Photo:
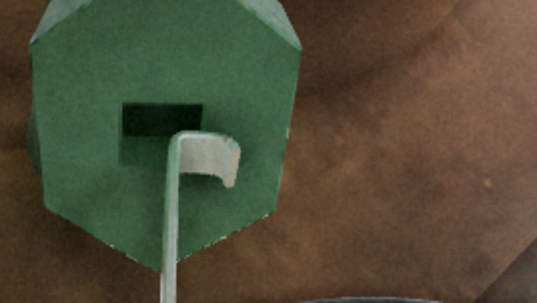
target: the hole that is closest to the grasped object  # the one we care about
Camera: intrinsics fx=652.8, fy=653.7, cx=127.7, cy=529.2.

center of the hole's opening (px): (161, 135)
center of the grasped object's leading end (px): (202, 150)
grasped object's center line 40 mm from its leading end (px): (202, 265)
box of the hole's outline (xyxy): [117, 102, 207, 167]
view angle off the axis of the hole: 18°
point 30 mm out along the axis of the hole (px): (160, 192)
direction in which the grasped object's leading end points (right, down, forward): [0.06, -0.85, 0.53]
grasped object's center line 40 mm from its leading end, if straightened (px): (209, 234)
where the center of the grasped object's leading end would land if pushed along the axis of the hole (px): (201, 142)
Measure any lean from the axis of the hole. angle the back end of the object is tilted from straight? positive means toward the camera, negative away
-9°
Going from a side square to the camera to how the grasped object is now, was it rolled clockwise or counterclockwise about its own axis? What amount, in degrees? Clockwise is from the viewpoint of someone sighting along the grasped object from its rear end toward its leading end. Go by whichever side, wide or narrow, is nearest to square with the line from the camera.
clockwise, 9°
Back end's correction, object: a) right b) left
a
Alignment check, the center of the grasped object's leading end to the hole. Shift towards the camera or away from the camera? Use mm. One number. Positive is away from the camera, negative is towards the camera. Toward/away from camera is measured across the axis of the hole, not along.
-2.2
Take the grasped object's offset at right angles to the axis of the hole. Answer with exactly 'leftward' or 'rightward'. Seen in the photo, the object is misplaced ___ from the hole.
rightward
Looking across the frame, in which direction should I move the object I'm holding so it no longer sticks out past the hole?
To the left.
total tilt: 9°
